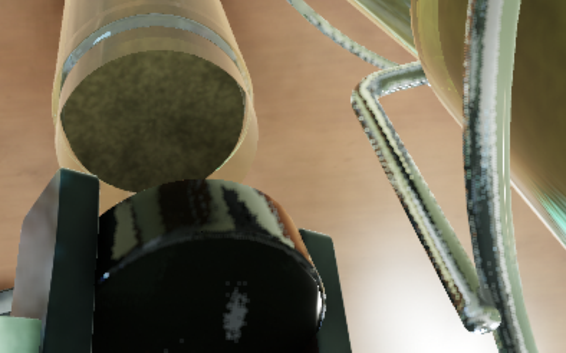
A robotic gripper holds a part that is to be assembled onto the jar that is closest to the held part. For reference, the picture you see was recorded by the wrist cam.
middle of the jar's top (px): (154, 119)
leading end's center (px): (184, 274)
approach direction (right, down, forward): [-0.07, -0.43, 0.90]
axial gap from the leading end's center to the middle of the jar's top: 28.9 mm
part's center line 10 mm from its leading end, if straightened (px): (189, 314)

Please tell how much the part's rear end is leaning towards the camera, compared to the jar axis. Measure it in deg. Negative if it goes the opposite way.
-5

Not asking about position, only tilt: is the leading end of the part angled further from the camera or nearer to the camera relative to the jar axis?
nearer

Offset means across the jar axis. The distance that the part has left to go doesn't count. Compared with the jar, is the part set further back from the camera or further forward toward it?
Further back

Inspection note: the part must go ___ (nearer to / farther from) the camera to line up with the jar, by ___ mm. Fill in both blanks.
Nearer to, 16.2 mm

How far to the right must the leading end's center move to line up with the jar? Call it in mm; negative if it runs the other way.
-1.7

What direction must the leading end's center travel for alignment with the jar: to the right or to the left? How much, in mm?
left, 1.7 mm
